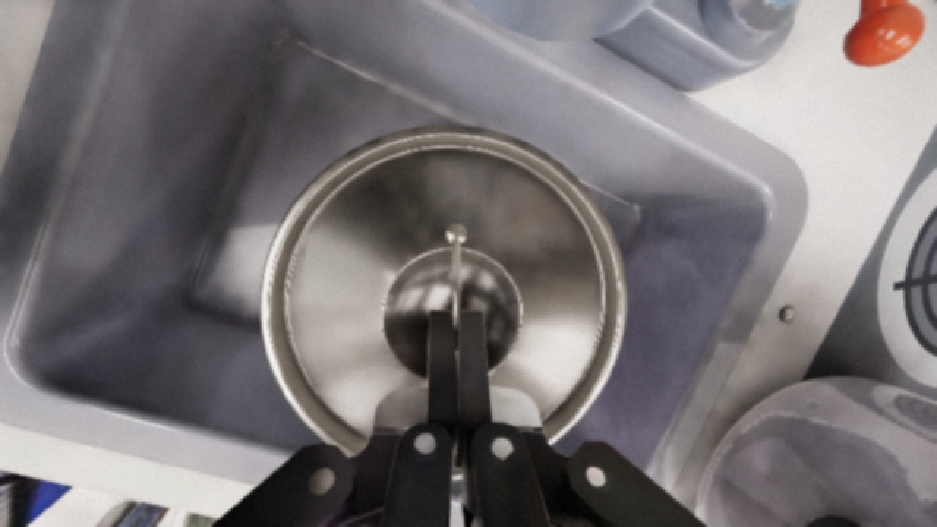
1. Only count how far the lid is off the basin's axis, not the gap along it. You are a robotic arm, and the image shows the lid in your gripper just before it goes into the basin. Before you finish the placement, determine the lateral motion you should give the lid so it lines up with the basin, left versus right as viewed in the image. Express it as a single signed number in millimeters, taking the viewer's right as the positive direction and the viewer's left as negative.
-2.7 mm
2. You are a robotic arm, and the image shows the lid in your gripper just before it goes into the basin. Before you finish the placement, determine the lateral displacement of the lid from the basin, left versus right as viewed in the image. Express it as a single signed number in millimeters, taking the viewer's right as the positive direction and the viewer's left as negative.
+2.7 mm
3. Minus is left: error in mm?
2.7 mm
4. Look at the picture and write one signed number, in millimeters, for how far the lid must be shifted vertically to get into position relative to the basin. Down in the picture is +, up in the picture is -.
-11.6 mm
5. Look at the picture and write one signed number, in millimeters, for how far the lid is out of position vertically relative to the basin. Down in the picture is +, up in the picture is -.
+11.6 mm
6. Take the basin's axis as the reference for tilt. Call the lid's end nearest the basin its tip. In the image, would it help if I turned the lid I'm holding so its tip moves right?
No
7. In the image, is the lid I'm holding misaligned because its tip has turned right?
Yes
